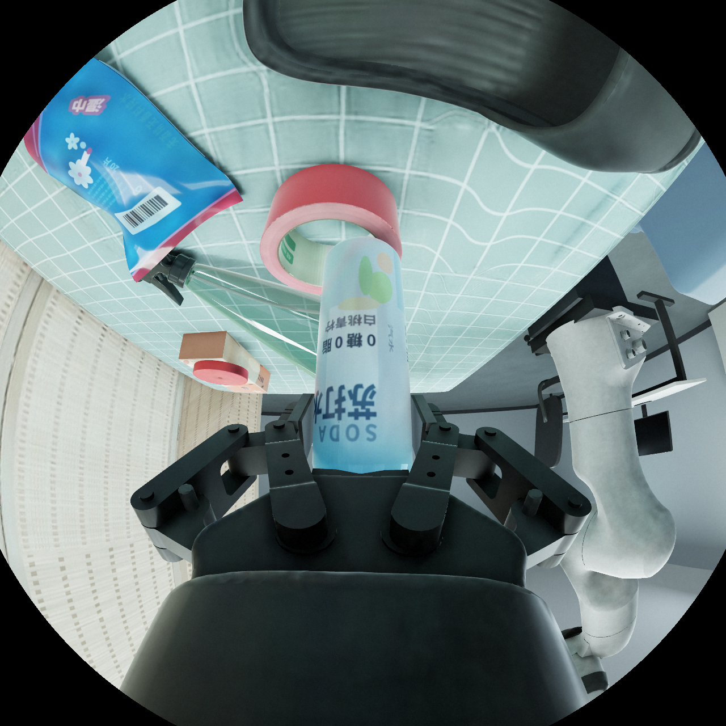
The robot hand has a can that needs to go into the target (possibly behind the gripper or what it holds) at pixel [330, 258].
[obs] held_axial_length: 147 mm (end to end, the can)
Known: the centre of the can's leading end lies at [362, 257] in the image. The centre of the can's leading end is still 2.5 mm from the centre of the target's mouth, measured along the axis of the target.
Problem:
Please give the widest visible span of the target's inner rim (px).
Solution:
104 px
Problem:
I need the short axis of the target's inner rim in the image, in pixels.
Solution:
67 px
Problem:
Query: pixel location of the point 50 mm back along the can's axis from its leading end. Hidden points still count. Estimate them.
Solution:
[362, 319]
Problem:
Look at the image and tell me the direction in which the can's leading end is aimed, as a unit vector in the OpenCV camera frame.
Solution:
[0.00, -0.94, 0.35]
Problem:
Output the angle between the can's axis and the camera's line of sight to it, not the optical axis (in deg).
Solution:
48°
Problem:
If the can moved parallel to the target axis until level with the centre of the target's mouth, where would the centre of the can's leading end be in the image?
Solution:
[362, 254]
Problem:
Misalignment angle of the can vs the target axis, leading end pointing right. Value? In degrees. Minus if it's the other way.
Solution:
1
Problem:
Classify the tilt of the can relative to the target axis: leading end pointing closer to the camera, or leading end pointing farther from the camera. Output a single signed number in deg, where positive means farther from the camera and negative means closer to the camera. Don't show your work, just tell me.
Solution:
1
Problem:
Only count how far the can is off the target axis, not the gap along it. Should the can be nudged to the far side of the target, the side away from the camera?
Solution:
Yes
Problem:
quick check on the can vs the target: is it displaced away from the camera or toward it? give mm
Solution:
toward the camera, 4.8 mm
